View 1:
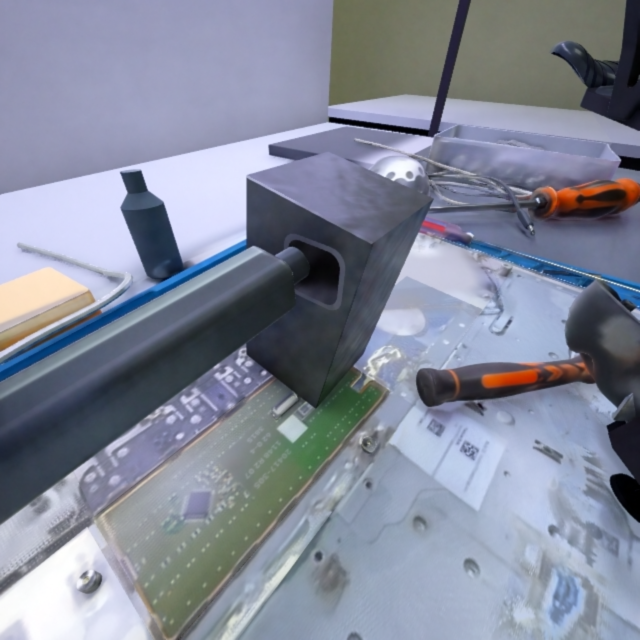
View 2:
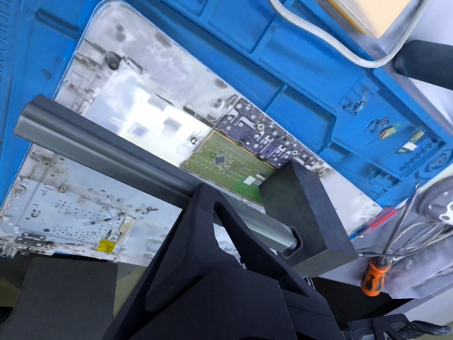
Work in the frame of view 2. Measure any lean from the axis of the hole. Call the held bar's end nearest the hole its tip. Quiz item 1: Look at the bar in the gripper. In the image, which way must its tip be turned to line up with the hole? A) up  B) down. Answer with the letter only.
A

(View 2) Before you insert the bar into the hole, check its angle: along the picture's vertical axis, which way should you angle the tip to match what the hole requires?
Up

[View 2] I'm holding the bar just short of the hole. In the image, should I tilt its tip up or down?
Up

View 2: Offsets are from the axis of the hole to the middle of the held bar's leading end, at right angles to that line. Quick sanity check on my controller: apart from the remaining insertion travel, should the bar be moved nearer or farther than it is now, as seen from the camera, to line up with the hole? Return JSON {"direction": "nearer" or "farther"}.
{"direction": "farther"}

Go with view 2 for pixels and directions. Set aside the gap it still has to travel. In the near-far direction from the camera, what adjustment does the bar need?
Move it farther from the camera.
